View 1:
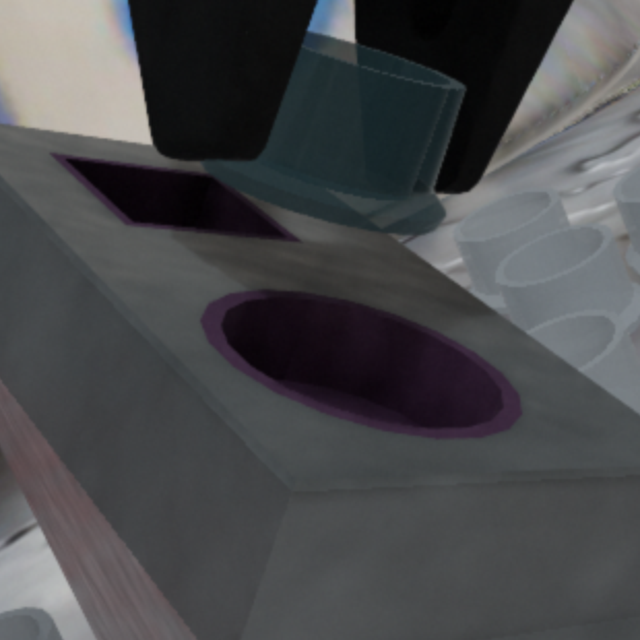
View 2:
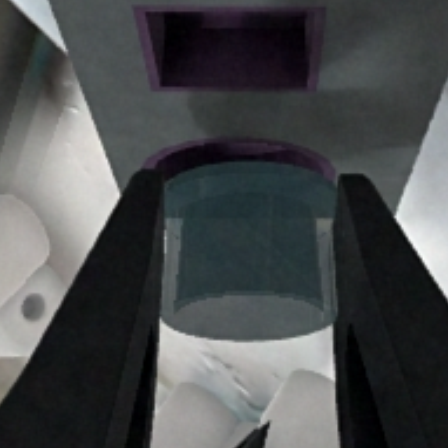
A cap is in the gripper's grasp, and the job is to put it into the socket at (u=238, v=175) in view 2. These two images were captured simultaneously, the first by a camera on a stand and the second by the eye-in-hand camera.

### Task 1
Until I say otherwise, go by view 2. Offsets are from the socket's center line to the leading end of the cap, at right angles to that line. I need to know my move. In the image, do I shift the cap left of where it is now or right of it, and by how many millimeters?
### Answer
Left of it, 1.4 mm

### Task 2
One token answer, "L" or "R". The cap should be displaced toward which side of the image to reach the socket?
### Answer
L

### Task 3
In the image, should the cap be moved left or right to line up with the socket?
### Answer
Left

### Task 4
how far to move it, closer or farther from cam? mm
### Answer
farther, 15.7 mm

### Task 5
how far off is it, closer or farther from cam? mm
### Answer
closer, 15.7 mm

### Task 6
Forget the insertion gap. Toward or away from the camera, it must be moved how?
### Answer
Away from the camera

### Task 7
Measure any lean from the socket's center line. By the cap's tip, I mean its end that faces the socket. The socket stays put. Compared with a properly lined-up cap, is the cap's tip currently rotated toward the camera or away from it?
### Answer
The tip is rotated 3° away from the camera.

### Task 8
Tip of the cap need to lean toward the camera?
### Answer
Yes

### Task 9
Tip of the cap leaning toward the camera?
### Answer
No
